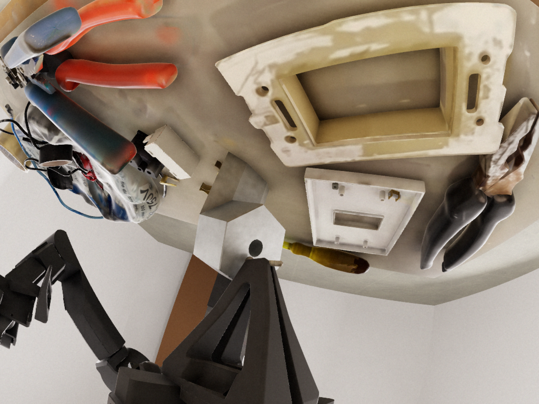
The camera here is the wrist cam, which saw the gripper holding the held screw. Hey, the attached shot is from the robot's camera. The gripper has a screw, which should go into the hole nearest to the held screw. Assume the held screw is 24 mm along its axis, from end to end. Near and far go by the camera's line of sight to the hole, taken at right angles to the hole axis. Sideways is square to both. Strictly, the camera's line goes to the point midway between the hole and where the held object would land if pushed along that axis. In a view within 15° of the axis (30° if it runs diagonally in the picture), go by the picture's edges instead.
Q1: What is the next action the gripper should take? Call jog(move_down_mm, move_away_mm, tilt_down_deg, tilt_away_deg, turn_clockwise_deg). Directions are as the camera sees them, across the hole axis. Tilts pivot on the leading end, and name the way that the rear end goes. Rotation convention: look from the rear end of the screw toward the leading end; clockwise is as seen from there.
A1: jog(-9.0, 2.7, 14, -3, 0)

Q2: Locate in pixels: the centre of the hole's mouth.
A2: (255, 248)

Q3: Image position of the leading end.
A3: (247, 261)

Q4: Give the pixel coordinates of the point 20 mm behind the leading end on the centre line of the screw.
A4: (275, 263)

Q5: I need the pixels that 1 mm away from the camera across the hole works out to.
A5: 1.3

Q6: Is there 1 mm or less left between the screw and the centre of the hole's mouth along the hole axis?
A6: yes

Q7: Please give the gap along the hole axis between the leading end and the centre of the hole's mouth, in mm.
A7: 1.0 mm

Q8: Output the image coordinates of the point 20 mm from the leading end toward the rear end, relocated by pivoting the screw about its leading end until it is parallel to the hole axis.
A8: (271, 271)
